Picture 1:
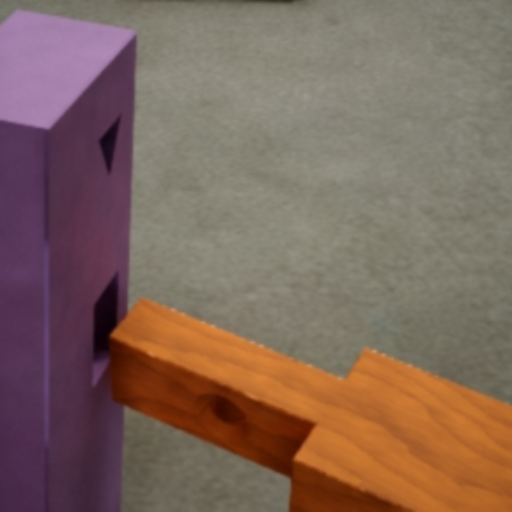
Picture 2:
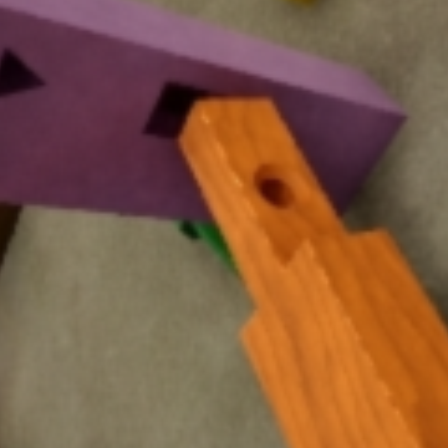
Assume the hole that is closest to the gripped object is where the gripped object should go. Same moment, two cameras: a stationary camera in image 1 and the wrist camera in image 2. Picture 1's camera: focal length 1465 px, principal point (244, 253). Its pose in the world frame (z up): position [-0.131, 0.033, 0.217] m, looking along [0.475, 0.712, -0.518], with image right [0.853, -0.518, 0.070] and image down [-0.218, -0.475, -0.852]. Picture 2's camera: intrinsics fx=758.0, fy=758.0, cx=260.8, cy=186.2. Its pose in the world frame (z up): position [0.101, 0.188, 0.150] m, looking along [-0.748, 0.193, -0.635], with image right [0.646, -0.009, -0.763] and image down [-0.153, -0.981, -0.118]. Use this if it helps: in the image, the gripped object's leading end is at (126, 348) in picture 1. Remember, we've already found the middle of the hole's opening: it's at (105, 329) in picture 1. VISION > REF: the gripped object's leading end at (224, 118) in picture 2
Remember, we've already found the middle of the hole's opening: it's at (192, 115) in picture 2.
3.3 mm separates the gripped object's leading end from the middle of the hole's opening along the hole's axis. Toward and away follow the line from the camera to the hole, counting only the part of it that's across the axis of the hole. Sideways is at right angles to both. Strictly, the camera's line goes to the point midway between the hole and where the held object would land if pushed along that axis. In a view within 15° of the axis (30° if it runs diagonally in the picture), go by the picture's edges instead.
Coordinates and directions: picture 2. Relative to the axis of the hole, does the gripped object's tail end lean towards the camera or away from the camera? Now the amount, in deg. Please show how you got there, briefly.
If it were straight, the gripped object would be seen about 44° from end-on
It's seen about 53° from end-on
Its tail end leans 53 - 44 = 9° away from the camera, so its leading end points towards the camera
So: Away, 9°

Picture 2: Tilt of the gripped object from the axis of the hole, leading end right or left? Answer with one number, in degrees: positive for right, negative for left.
+7

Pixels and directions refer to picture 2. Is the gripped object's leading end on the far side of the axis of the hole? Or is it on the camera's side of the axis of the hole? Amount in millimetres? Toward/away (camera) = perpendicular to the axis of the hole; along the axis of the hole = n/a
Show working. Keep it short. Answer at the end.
Picture 2: leading end at (224, 118), hole at (192, 115)
Picture 1: leading end at (126, 348), hole at (105, 329)
Let g be the gap along the axis, d the offset away from picture 2's camera, and s the offset to the right in picture 2
s ≈ 5.0 mm
In picture 2 it looks 4.4 mm out along the axis: 0.67 g + 0.74 d - 0.02 s = 4.4
In picture 1 it looks 4.6 mm out along the axis: 0.96 g + 0.01 d + 0.27 s = 4.6
Solving: g = 3.4 mm, d = 3.0 mm
So: Far side, 3.0 mm

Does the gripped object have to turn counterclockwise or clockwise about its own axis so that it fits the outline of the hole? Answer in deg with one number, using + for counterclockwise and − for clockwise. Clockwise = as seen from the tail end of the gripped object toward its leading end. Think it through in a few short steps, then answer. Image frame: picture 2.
Across its leading end, its midline runs from (186, 119) to (259, 118)
Matched to the hole, that would run from (190, 113) to (255, 124)
So it's rolled about 12° counterclockwise
So: -12
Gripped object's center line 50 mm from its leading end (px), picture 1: (366, 450)
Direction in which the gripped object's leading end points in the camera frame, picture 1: [-0.88, -0.34, 0.32]
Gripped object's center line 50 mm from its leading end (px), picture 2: (328, 319)
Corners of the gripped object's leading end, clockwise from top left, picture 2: (195, 98), (270, 98), (249, 137), (177, 139)
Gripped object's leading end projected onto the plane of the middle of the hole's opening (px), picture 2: (217, 110)
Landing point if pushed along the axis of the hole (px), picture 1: (109, 345)

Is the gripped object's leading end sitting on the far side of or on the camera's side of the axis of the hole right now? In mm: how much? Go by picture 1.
Far side, 5.2 mm
